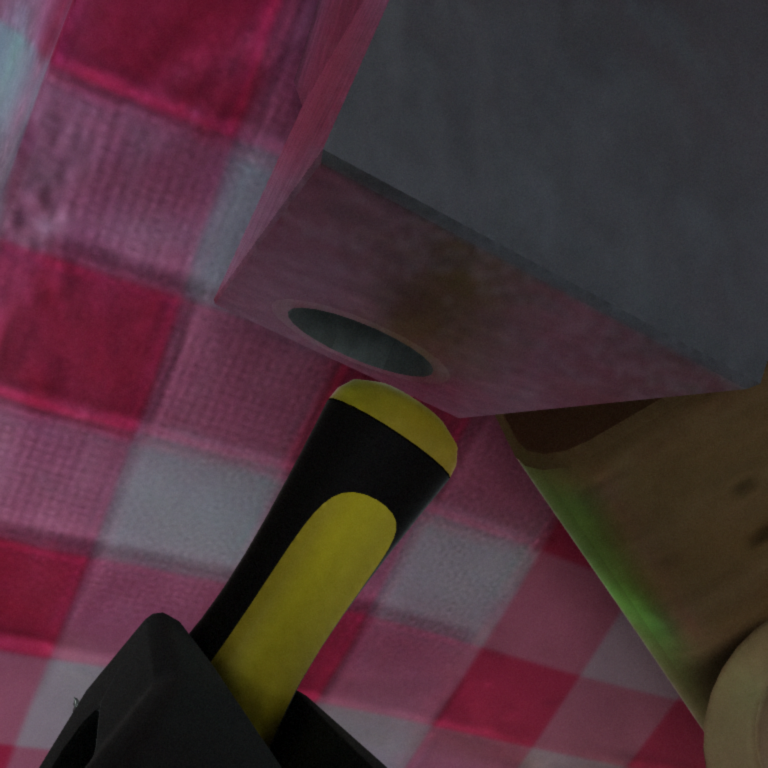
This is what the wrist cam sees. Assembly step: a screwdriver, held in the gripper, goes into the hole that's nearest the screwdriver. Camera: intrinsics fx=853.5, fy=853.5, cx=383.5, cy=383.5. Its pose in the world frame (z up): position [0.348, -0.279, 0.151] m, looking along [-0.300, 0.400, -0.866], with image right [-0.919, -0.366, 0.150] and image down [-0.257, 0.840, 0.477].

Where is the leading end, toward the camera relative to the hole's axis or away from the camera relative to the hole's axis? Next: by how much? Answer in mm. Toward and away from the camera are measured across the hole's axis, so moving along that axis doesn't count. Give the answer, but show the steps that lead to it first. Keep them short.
Leading end at (410, 405), hole at (360, 343)
Gap along the axis ≈ 4.4 mm
Pushed straight in, it lands at (422, 374)
Its miss has a component of 4.9 px away from the camera
Scale that way ≈ 1.77 px/mm
Offset = 4.9 / 1.77 = 2.8 mm
=> Away, 2.8 mm

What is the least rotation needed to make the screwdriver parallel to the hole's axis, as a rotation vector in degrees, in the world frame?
[4, -6, 9]

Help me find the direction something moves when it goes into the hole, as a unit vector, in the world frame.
[-0.16, -0.82, -0.55]

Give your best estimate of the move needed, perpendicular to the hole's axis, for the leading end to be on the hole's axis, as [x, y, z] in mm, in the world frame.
[9.2, -1.4, -0.6]

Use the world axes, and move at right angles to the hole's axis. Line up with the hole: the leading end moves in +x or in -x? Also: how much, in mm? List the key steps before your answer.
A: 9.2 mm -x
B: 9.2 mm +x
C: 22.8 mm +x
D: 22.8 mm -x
Move right ≈ -8.9 mm, along [-0.95, -0.02, 0.32]
Move away from the camera ≈ -2.8 mm, along [-0.27, 0.57, -0.77]
x: -8.9 × -0.95 + -2.8 × -0.27 = 9.2 mm
=> B

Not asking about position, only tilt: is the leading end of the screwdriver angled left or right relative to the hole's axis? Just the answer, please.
Right

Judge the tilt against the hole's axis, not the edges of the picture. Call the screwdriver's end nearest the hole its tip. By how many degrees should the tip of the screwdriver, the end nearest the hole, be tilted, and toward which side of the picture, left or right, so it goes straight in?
11° to the left

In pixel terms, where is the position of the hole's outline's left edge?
(287, 314)

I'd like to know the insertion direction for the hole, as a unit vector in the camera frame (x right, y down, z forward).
[0.37, -0.91, 0.20]

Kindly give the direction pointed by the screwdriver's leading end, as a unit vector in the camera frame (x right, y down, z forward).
[0.54, -0.82, 0.18]

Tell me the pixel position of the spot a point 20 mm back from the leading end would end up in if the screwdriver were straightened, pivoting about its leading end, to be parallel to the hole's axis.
(352, 552)
